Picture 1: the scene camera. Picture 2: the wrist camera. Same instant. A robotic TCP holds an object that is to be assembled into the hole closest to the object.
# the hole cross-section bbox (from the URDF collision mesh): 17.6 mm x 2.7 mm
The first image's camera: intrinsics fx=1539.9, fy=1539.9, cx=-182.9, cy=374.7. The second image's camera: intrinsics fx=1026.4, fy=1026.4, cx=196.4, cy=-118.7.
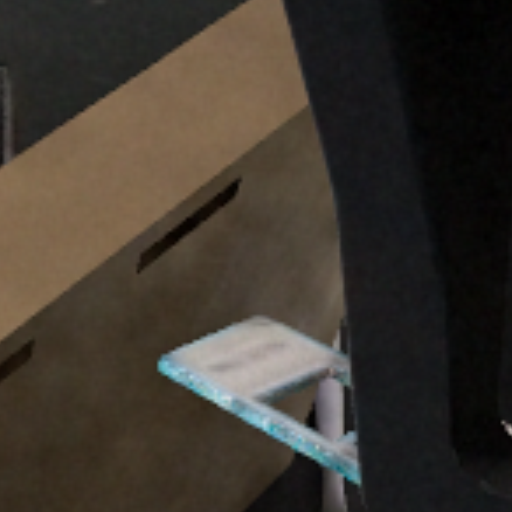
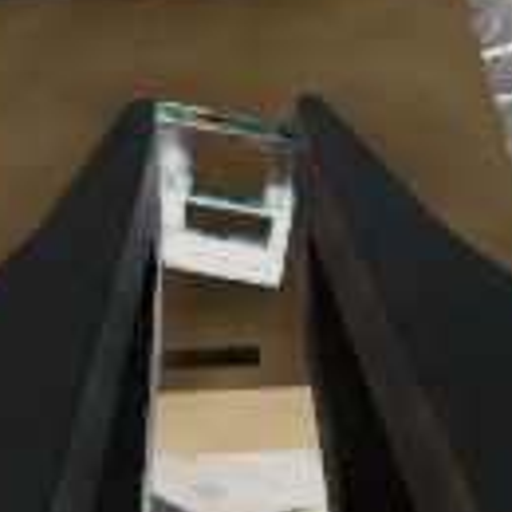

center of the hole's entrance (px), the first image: (190, 224)
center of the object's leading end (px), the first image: (207, 338)
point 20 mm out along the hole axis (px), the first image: (370, 322)
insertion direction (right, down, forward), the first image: [-0.72, -0.50, 0.48]
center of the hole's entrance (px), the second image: (192, 359)
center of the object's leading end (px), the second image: (220, 272)
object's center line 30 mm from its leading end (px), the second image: (230, 157)
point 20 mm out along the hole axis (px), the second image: (171, 266)
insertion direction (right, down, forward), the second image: [0.13, 0.82, 0.56]
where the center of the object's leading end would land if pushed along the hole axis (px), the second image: (226, 302)
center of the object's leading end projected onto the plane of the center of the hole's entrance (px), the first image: (150, 305)
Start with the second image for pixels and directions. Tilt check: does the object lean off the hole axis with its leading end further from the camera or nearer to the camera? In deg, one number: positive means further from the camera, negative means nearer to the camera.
+12
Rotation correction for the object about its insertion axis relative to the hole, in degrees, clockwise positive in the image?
-10
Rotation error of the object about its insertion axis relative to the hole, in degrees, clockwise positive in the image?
+10
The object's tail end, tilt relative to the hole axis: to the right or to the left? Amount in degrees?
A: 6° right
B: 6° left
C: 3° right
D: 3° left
A
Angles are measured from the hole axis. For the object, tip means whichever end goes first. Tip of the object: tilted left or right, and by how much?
Left by 6°
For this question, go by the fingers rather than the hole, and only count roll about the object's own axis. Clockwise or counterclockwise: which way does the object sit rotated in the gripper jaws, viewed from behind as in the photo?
Clockwise
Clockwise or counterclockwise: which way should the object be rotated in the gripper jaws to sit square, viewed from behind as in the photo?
Counterclockwise
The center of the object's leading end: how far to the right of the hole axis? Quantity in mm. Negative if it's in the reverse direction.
+5.9
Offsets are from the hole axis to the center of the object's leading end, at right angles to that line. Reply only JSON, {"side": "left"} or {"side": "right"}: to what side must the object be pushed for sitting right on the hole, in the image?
{"side": "left"}
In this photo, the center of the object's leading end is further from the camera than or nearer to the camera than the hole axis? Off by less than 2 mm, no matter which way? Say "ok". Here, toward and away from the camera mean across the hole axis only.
further
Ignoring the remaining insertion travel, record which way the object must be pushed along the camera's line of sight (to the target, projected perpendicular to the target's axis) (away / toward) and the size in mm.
Toward, 6.9 mm
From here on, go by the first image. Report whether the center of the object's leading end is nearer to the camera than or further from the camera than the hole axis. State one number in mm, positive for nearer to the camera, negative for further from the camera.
-2.1
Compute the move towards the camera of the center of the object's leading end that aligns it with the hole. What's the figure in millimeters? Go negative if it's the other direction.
+2.1
